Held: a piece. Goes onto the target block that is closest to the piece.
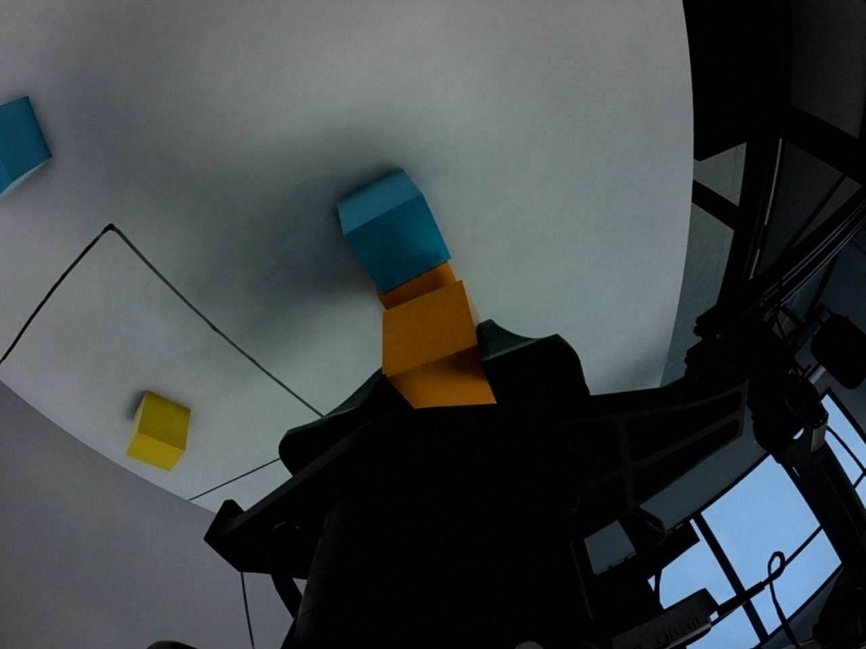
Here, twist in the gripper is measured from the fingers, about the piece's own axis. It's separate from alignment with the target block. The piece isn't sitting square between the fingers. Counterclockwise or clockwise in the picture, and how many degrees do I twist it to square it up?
Clockwise, 2°
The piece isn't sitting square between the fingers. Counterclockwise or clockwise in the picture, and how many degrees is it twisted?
Counterclockwise, 2°
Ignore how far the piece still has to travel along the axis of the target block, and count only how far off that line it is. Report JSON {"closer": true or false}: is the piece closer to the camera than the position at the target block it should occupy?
{"closer": true}
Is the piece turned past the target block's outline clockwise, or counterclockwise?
counterclockwise
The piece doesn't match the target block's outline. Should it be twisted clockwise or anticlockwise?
clockwise
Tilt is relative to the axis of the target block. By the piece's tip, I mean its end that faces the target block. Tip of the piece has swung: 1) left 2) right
2
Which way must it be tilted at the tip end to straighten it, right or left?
left
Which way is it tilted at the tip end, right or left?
right
